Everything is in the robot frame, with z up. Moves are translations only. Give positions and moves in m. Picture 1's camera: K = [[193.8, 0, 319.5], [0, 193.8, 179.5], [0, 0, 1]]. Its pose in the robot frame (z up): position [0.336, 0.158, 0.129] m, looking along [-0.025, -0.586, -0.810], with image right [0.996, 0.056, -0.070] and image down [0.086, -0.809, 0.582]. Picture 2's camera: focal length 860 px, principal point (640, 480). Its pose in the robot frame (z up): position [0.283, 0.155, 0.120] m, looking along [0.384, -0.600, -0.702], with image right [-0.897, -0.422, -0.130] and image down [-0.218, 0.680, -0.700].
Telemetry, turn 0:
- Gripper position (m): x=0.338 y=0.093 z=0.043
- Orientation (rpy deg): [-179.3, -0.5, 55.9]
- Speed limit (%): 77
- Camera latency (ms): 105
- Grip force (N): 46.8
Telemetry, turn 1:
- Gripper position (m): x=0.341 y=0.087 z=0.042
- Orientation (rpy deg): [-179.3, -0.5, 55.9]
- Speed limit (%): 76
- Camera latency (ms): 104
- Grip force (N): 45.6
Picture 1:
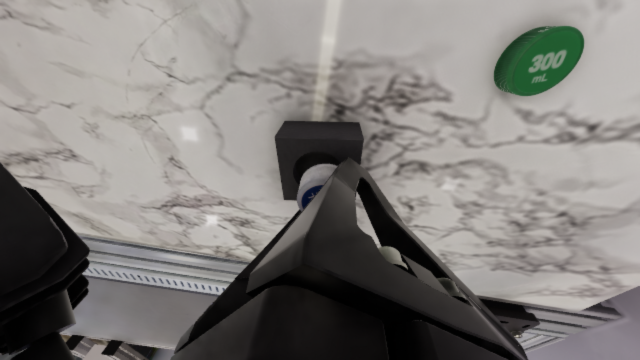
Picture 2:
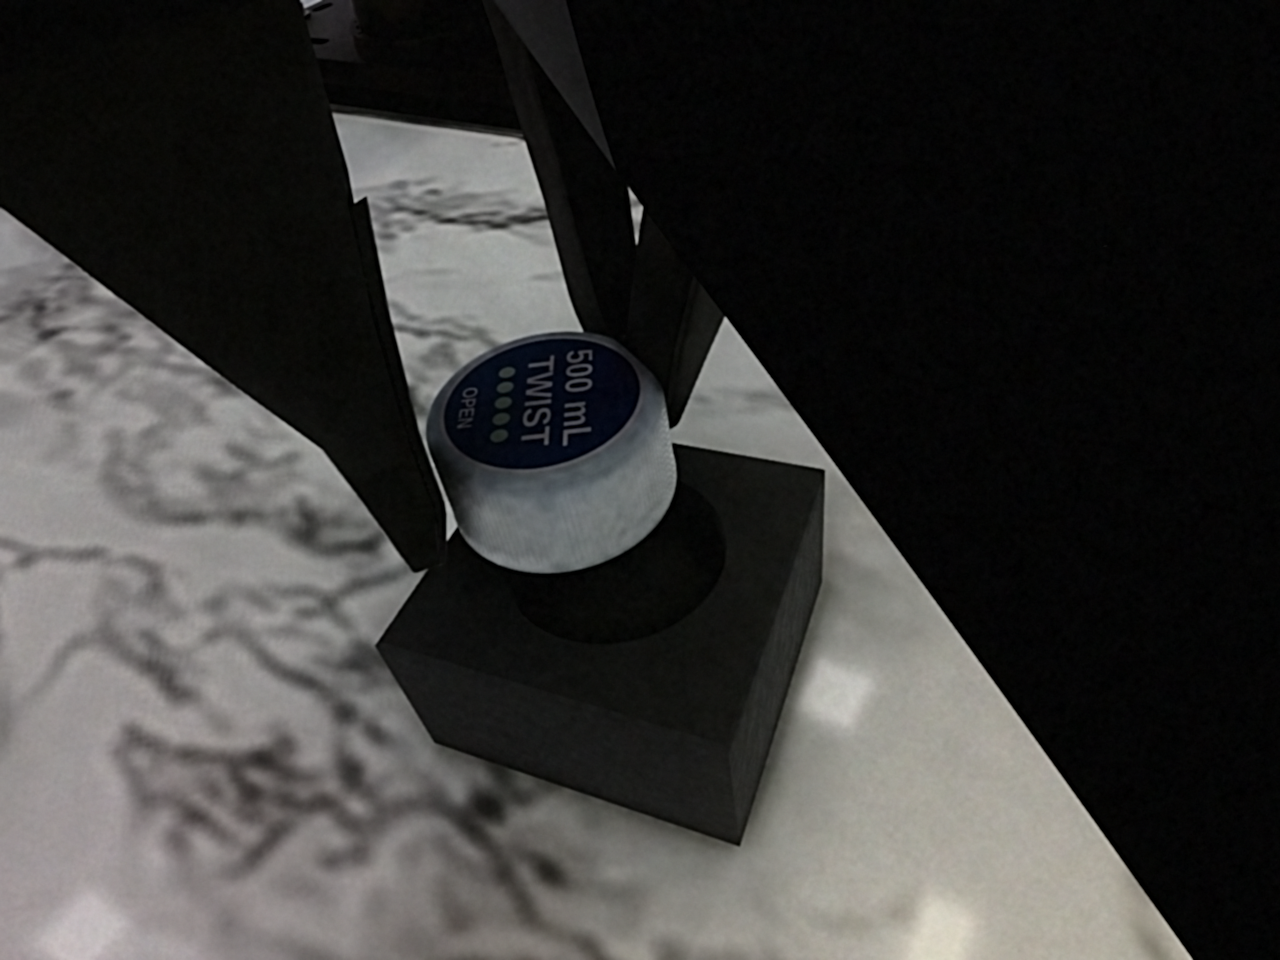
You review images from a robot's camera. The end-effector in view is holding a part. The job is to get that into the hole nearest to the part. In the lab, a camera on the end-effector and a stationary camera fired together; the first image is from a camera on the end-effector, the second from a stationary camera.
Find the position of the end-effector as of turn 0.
x=0.338 y=0.093 z=0.043
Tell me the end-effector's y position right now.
0.087 m
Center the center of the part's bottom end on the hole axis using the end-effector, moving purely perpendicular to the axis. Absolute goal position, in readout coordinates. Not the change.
x=0.335 y=0.087 z=0.042
